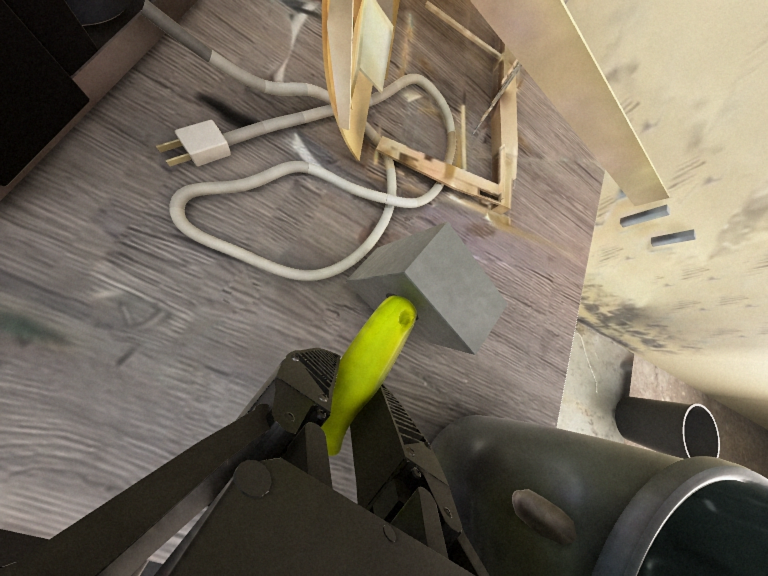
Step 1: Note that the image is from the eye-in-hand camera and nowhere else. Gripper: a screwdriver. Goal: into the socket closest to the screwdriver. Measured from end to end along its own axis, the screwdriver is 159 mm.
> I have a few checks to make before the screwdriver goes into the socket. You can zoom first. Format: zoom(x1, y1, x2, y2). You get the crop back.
zoom(290, 250, 480, 440)
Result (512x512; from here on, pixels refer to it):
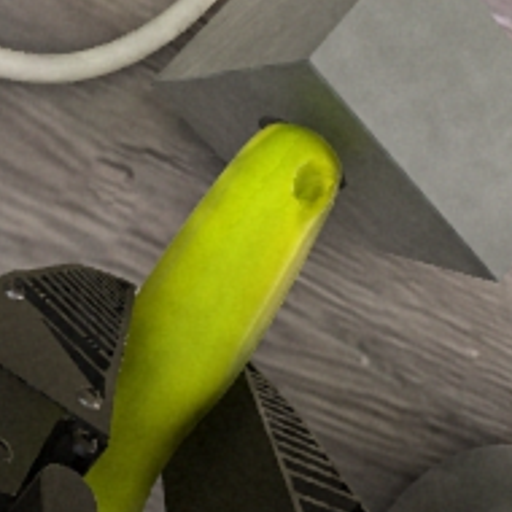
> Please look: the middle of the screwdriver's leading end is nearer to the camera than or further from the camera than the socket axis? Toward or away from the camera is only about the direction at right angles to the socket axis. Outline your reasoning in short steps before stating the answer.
Leading end at (312, 136), socket at (301, 153)
Gap along the axis ≈ 0.7 mm
Pushed straight in, it lands at (314, 134)
Its miss has a component of 22.5 px nearer to the camera
Scale that way ≈ 1.42 px/mm
Offset = 22.5 / 1.42 = 15.8 mm
So: nearer
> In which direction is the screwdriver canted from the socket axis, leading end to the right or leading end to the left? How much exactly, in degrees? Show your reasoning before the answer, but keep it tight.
Leading end at (312, 136)
50 mm back along its center line: (187, 334)
If it were straight, that would be at (165, 317)
The difference has a component of 27.2 px to the right
At about 4.97 px/mm, that's 27.2 / 4.97 = 5.5 mm
Its tail end leans asin(5.5 / 50) = 6° that way, so its leading end points to the left
So: left, 6°
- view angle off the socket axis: 71°
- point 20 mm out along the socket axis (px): (251, 215)
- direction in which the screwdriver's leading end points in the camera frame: [0.54, -0.79, 0.31]
